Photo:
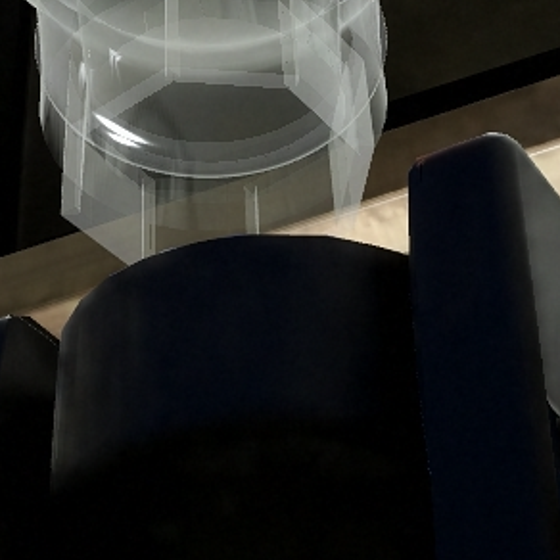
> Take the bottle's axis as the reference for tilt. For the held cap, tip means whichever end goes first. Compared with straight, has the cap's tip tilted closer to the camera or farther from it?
Closer to the camera.
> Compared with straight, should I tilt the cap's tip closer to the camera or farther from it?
Farther from the camera.
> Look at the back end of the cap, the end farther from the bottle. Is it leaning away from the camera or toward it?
Away
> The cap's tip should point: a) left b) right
a
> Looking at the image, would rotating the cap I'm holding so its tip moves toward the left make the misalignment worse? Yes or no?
No
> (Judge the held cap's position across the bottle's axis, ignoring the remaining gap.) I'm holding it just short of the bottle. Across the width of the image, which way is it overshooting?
To the right.
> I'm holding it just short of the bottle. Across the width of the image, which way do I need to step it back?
To the left.
